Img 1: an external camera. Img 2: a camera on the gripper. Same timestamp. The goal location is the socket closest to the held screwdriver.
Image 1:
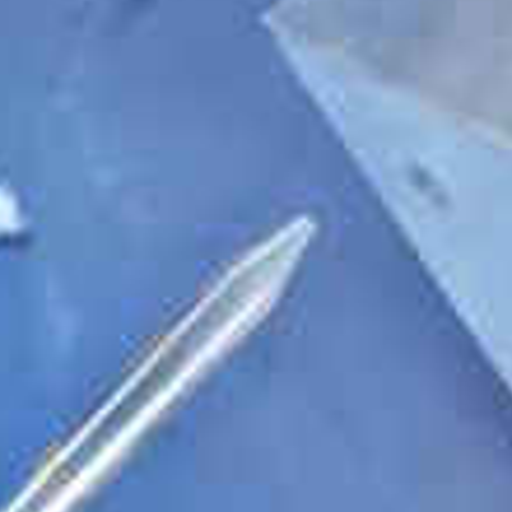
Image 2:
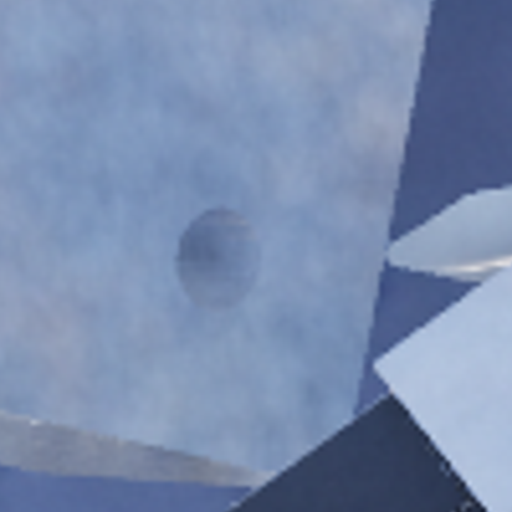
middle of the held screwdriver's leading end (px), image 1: (309, 219)
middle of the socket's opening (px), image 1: (418, 178)
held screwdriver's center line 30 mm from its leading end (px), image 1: (84, 452)
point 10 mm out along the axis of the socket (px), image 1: (324, 261)
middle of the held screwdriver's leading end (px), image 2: (394, 254)
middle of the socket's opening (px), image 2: (218, 259)
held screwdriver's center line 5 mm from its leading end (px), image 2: (448, 246)
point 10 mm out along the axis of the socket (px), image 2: (319, 260)
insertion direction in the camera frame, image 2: [-0.80, 0.01, 0.60]
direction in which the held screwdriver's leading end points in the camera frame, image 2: [-0.83, 0.12, 0.55]
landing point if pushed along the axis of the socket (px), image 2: (316, 253)
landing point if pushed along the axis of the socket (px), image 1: (375, 160)
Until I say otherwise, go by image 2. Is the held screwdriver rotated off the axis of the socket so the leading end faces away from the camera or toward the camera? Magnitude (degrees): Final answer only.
toward, 3°
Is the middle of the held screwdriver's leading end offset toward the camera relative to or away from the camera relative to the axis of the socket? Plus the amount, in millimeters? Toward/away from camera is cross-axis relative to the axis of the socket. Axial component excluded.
away, 8 mm
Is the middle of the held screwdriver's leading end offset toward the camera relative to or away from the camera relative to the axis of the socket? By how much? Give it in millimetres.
away, 8 mm
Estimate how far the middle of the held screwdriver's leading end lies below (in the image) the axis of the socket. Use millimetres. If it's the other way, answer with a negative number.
0
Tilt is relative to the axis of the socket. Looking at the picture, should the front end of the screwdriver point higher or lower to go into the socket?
higher
